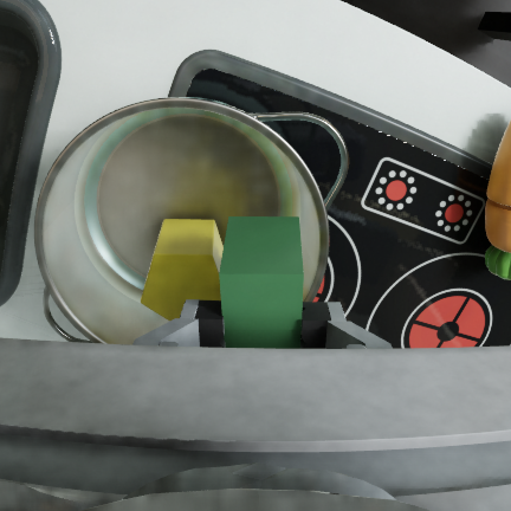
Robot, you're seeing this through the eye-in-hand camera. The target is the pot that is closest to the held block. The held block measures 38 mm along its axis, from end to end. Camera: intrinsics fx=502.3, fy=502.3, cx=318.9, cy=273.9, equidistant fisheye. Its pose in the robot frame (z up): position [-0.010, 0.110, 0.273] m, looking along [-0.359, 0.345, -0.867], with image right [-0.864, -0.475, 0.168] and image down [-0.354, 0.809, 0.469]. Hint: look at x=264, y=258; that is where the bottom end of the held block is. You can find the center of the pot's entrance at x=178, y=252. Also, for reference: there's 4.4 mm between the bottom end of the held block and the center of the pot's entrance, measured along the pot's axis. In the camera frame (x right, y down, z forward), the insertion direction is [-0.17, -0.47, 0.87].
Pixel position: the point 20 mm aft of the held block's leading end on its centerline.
x=262, y=289
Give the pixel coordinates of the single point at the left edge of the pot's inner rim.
x=41, y=251
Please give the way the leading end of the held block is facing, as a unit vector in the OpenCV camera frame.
[-0.07, -0.57, 0.82]
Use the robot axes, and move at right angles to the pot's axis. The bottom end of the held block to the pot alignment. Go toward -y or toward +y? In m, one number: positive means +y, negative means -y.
0.0131
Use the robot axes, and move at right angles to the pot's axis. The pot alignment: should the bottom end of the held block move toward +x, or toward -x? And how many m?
0.0312 m +x
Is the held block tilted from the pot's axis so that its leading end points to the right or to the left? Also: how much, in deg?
5 degrees right
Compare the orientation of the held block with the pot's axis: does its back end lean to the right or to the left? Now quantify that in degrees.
5 degrees left
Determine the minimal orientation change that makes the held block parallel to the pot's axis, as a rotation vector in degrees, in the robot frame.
[8, -2, 0]
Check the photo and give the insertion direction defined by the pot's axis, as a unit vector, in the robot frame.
[0.00, 0.00, -1.00]
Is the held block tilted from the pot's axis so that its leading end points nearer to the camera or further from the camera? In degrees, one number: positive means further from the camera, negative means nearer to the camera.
-7
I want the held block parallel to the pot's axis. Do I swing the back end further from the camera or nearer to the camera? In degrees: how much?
7 degrees nearer
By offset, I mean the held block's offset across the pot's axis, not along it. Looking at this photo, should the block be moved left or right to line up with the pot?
It should be moved left.
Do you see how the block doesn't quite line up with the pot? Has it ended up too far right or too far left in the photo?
It's ended up too far right.
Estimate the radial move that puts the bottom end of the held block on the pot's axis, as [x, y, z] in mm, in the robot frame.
[31.2, 13.1, 0.0]
